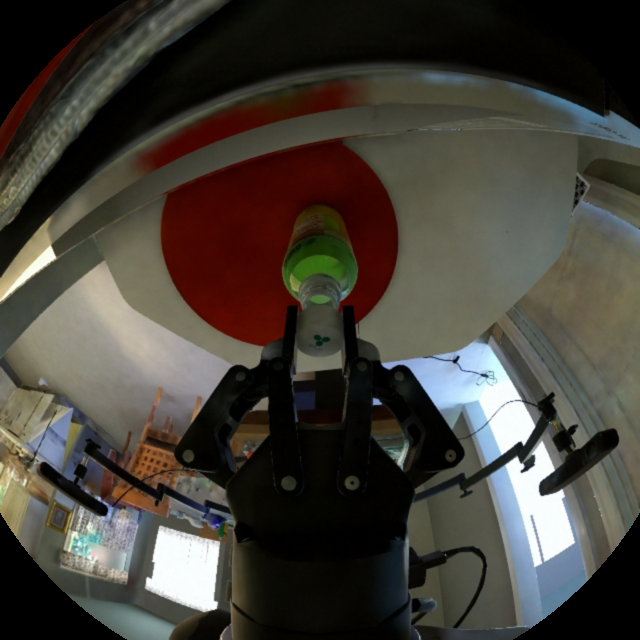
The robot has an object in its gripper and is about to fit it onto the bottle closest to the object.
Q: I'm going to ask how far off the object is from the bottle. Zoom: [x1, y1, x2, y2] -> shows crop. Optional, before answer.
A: [270, 250, 370, 350]
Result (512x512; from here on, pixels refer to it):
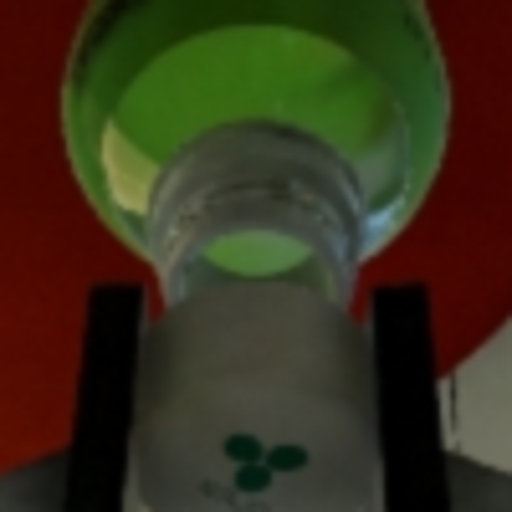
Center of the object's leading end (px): (254, 370)
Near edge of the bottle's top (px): (256, 217)
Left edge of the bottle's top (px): (163, 299)
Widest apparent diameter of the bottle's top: 185 px
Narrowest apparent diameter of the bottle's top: 153 px
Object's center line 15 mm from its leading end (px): (255, 459)
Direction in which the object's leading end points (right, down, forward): [-0.01, -0.67, 0.74]
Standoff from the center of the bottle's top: 16.4 mm
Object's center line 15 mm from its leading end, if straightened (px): (255, 449)
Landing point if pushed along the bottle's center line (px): (254, 296)
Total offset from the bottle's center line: 0.5 mm
